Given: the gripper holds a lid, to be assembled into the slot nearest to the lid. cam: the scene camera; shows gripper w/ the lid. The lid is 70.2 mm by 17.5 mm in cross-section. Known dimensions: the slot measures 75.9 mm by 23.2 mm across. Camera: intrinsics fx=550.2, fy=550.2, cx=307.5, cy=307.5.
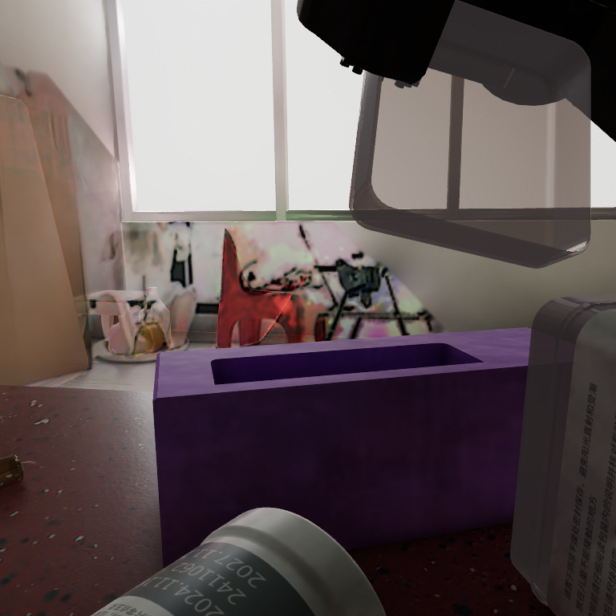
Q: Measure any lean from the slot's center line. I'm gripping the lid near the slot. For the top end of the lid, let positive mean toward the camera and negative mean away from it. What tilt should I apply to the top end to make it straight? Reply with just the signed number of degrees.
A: 26
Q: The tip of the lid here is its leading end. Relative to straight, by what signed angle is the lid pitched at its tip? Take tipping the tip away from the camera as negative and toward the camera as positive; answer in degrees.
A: +26°
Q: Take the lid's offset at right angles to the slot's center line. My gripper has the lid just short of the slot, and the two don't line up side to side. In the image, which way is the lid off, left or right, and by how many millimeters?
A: Right, 33.8 mm
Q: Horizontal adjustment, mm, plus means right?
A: -33.8 mm
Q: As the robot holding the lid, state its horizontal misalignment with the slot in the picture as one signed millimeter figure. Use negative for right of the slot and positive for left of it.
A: -33.8 mm
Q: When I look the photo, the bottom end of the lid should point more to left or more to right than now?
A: right
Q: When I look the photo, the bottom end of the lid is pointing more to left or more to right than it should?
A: left
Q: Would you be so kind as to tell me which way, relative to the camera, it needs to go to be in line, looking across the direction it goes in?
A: Toward the camera
